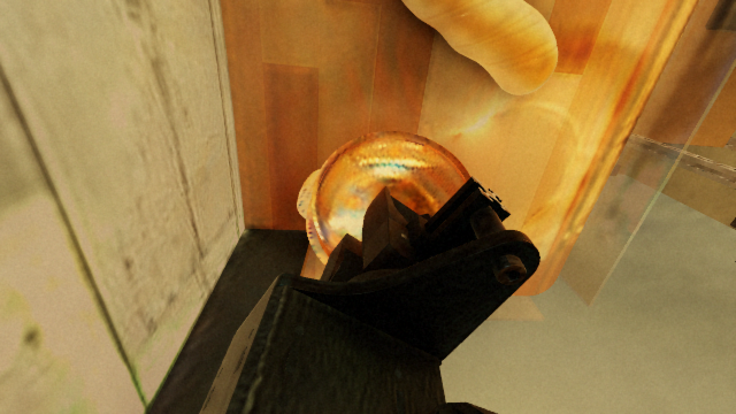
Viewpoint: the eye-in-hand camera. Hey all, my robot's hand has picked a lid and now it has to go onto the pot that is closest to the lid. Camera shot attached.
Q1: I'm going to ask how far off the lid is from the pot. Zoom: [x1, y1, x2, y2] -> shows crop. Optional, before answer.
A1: [200, 0, 610, 410]
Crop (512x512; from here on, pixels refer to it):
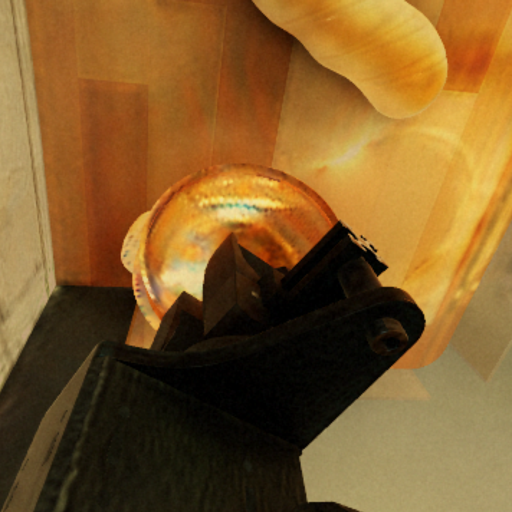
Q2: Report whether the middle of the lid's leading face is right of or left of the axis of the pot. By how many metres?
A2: right, 0.0044 m
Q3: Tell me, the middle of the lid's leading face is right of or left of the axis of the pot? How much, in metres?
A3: right, 0.0044 m
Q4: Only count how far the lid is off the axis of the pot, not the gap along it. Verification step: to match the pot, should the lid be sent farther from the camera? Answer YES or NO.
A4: YES
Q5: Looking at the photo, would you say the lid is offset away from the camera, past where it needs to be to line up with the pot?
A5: No
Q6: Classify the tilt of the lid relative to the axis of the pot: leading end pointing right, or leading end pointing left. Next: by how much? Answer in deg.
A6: right, 12 degrees
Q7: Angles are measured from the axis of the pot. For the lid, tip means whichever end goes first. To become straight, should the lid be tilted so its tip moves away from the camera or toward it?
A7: It should be tilted so its tip moves toward the camera.
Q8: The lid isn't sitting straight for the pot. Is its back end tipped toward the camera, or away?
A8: Toward
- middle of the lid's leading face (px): (239, 267)
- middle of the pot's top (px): (232, 281)
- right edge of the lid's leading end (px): (348, 251)
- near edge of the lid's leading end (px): (218, 164)
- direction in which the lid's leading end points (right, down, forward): [0.17, -0.42, 0.89]
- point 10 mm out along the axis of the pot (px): (235, 294)
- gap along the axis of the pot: 0.0134 m
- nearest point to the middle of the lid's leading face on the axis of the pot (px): (236, 298)
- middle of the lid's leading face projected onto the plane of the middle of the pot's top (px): (235, 251)
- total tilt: 14 degrees
